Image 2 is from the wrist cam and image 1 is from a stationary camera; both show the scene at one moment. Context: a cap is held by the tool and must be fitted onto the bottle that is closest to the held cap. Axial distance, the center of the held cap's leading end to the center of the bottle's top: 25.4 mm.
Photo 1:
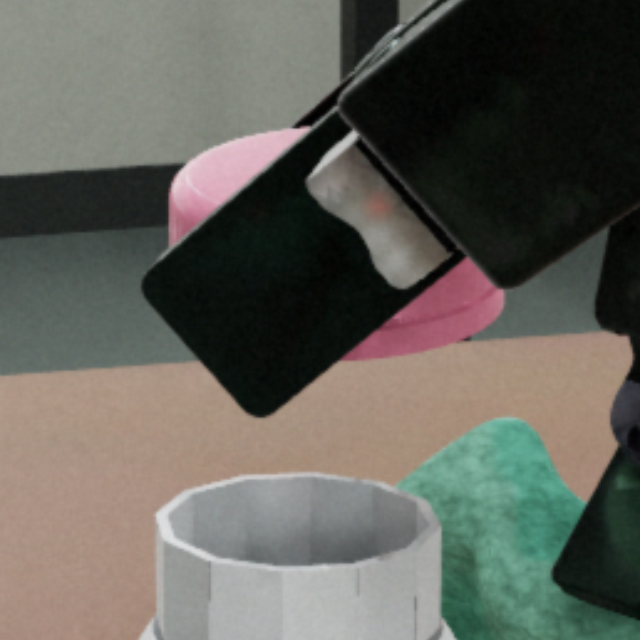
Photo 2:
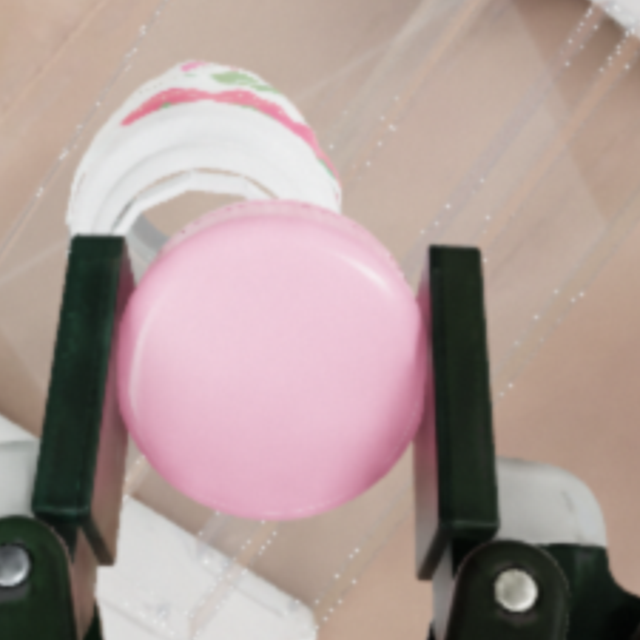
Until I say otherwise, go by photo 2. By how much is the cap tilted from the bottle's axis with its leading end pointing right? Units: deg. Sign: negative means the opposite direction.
4

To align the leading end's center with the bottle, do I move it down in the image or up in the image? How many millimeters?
2.5 mm up

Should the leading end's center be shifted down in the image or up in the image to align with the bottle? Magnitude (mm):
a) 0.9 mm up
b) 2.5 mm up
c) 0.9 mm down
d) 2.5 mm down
b
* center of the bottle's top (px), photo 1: (297, 519)
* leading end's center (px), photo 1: (337, 299)
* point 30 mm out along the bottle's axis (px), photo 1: (297, 281)
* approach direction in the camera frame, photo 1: [0.01, 0.96, 0.28]
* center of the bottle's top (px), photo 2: (206, 289)
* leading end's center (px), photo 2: (273, 344)
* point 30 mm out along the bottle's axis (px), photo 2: (206, 335)
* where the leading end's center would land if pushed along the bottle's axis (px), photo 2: (264, 303)
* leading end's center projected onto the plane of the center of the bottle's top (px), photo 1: (336, 496)

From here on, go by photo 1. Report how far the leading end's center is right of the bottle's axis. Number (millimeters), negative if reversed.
4.7

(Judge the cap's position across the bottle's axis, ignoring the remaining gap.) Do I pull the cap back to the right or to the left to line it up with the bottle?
left
